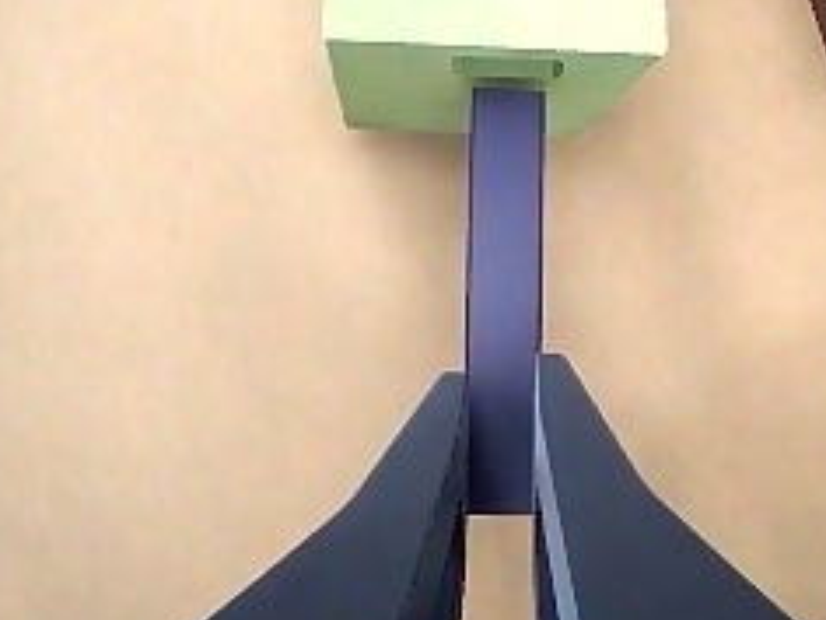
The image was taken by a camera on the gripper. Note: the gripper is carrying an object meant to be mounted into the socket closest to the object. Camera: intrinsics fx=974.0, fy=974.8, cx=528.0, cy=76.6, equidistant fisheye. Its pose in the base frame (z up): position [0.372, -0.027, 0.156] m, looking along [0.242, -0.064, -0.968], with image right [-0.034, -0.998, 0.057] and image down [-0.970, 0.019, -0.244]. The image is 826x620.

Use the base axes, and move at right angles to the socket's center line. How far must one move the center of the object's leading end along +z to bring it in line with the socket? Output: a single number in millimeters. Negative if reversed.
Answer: 5
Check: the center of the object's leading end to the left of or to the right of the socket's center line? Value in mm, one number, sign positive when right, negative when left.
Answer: 0
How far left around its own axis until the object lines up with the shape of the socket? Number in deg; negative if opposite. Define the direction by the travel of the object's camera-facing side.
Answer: 0
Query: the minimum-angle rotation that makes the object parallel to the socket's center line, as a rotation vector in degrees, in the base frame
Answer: [0, 0, 1]
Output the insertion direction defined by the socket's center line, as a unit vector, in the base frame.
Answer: [1.00, -0.04, 0.00]
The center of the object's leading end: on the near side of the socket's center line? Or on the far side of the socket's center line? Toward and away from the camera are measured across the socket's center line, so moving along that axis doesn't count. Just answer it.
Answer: Far side
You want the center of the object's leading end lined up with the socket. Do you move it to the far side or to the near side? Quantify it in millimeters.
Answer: Near side, 5 mm
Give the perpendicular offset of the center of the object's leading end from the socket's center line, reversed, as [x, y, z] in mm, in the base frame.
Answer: [0.0, 0.4, 5.4]
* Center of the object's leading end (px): [509, 88]
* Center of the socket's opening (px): [507, 67]
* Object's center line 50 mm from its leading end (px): [500, 495]
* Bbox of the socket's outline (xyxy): [451, 56, 563, 78]
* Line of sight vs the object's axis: 76°
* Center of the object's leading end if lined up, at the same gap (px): [507, 77]
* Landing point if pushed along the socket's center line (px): [509, 78]
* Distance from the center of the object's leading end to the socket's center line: 5 mm
